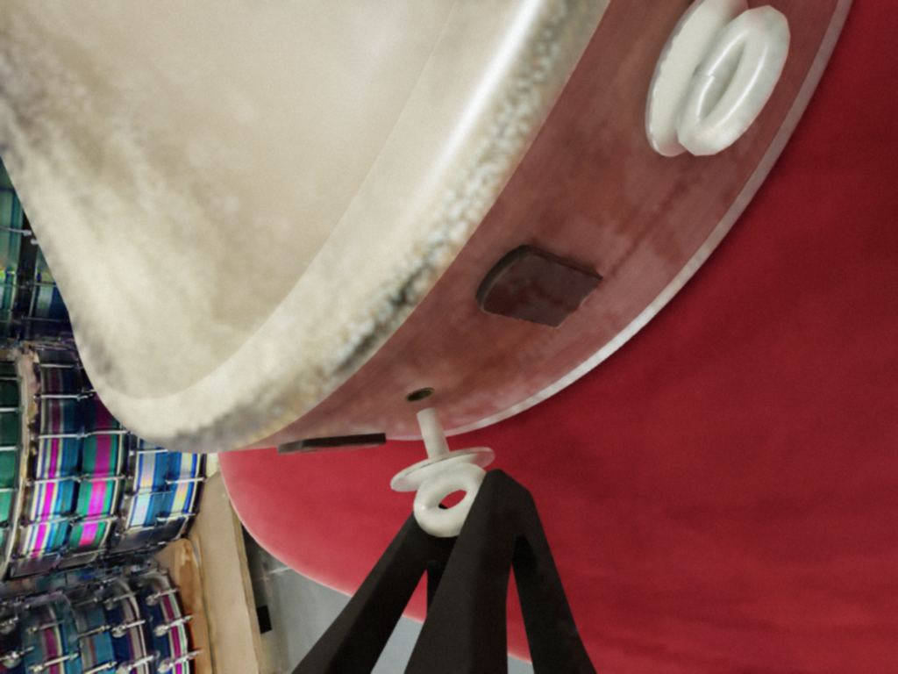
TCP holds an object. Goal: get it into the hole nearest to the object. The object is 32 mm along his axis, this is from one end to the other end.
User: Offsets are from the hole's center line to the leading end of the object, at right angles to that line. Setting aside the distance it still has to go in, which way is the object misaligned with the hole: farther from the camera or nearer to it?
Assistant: Farther
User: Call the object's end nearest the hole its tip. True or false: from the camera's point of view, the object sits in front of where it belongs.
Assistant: False
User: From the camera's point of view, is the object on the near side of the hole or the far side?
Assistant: The far side.
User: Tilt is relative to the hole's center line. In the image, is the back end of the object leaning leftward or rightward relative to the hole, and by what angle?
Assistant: Leftward, 2°
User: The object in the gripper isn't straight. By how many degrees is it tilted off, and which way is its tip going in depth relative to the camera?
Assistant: 3°, tip away from the camera
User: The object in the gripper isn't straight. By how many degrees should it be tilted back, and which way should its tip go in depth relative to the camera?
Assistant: 3°, tip toward the camera
